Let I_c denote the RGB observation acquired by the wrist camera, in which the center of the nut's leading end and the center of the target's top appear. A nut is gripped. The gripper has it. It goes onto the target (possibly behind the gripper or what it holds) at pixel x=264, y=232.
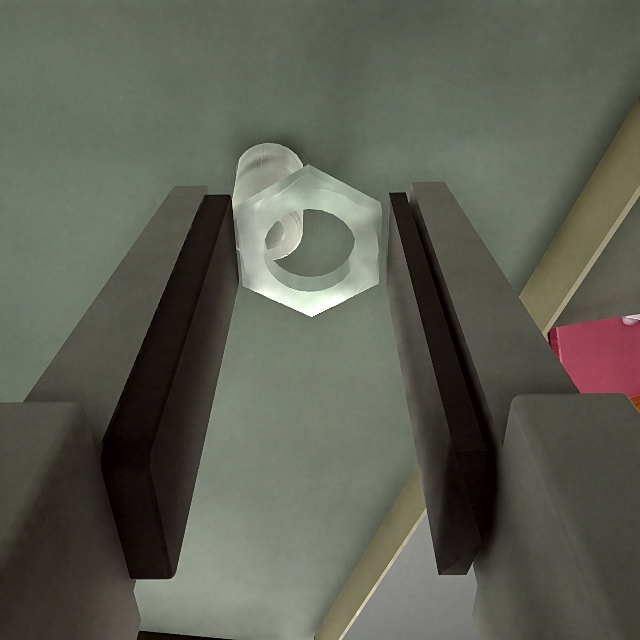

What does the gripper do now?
Swing the nut's tail end 7° farther from the camera, pivoting on its leading end. Shift the nut 6 mm left and 7 mm farther from the camera. Then push it straight on.

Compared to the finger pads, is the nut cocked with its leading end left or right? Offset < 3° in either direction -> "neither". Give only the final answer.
neither
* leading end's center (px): [310, 238]
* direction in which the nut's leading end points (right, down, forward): [-0.01, -0.57, 0.82]
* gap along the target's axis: 11 mm
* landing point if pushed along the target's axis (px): [310, 192]
